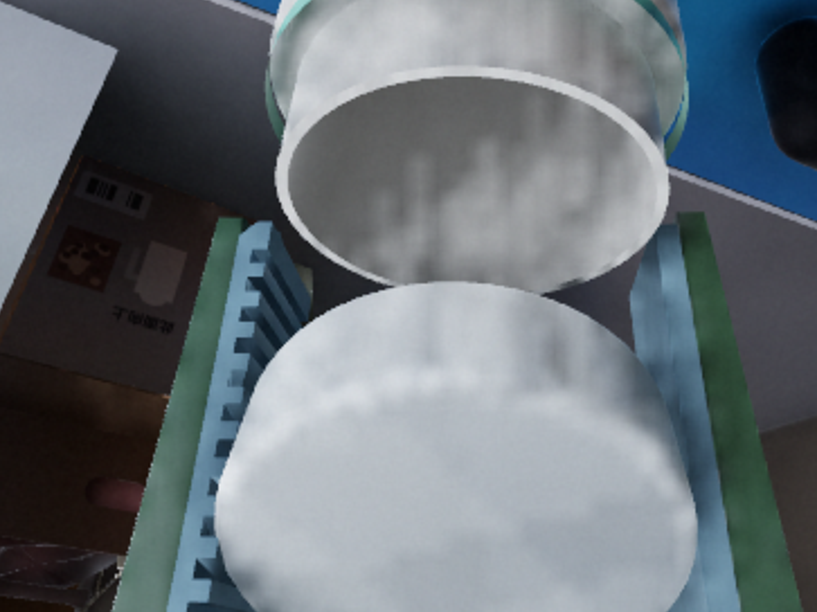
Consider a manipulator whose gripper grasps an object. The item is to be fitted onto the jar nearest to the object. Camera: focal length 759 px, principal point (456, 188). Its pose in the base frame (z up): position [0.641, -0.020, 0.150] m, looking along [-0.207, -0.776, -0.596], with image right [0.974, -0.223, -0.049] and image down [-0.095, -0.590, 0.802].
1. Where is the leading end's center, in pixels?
(458, 444)

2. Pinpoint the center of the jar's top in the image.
(470, 206)

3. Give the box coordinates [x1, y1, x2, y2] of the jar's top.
[274, 65, 664, 299]

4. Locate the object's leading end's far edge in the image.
(452, 573)

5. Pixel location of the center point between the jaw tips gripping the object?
(461, 262)

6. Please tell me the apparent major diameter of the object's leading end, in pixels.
416

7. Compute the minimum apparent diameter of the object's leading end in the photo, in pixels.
297

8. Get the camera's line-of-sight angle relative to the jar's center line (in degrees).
54.7

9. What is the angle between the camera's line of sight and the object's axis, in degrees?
47.8

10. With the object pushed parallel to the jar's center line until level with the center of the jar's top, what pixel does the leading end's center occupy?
(464, 307)

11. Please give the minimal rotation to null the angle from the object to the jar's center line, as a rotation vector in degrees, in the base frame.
[23, -6, 0]

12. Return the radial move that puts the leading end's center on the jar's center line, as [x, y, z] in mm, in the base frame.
[5.8, 23.2, 0.0]

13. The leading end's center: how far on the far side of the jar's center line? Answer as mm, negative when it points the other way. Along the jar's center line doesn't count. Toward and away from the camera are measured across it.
24

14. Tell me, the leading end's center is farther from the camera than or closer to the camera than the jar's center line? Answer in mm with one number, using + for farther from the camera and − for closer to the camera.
24

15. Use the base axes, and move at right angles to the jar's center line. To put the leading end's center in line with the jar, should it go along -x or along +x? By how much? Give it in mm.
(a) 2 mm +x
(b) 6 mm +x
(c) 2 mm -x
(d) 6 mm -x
b

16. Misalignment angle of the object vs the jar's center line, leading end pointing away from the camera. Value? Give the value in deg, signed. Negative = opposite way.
24.2

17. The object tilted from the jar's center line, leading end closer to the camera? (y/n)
no

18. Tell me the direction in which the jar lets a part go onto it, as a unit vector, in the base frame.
[0.00, 0.00, -1.00]
